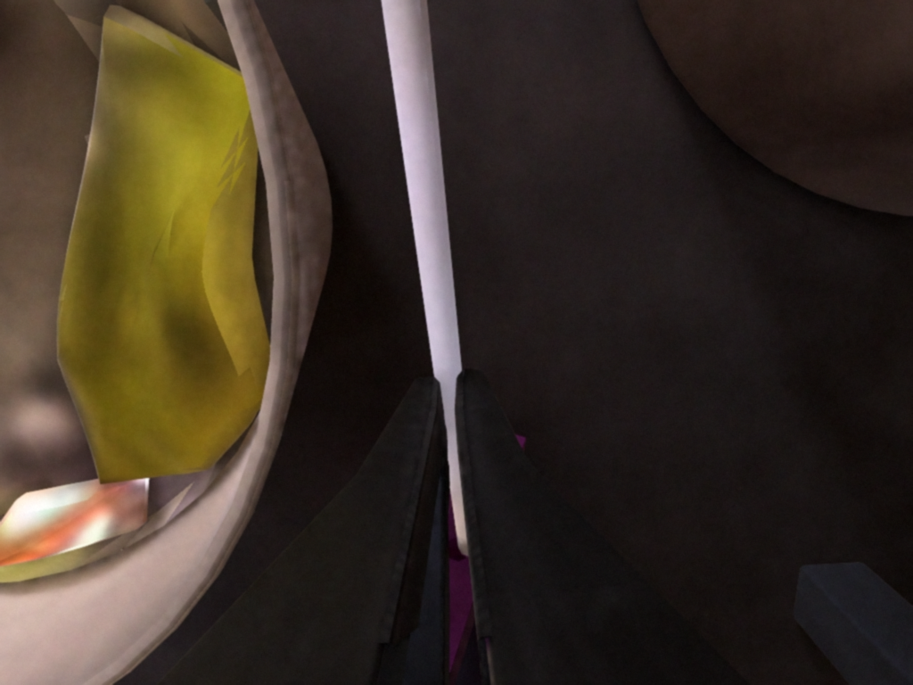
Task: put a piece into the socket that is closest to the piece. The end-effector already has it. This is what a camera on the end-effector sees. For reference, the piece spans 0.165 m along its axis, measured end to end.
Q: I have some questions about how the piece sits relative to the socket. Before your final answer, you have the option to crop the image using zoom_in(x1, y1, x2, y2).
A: zoom_in(390, 500, 490, 600)
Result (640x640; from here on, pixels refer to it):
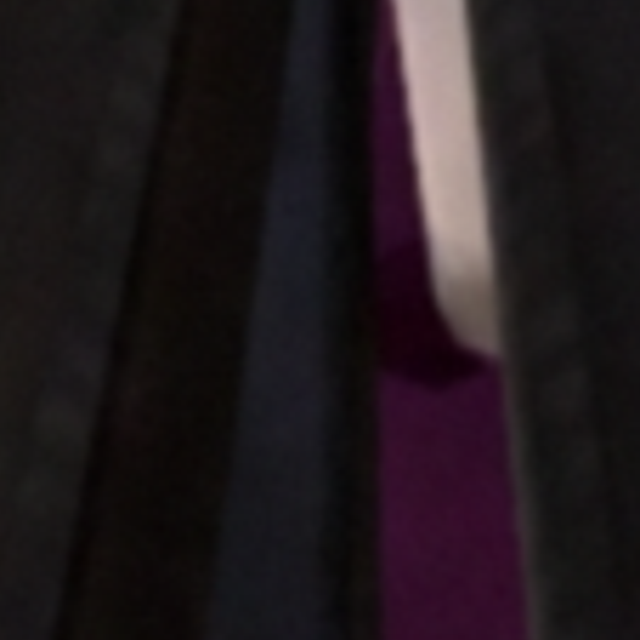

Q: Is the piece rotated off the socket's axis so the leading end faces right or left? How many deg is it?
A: Unclear from this view: somewhere between 11° left and 19° right. I'd look again from closer, or from another side.

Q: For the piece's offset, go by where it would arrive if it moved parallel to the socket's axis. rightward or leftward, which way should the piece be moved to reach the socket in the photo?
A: leftward

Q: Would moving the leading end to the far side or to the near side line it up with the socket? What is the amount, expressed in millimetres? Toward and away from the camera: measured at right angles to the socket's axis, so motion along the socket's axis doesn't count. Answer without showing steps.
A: Far side, 1.2 mm

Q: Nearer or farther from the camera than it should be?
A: nearer

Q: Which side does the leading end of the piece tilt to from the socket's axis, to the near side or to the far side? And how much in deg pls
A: Can't tell exactly from this view: somewhere between 5° to the near side and 25° to the far side. I'd look again from closer, or from another side.

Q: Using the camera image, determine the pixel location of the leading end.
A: (500, 301)

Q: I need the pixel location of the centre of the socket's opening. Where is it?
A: (434, 310)

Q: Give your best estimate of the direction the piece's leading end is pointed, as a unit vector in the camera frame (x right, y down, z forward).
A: [0.06, 0.69, 0.72]

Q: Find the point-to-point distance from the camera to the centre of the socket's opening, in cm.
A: 16.9 cm

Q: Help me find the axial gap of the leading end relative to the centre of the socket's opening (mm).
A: 4.3 mm

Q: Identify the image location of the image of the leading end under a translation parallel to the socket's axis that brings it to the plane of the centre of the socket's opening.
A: (500, 336)

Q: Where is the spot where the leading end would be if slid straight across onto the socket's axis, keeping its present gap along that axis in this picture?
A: (433, 275)
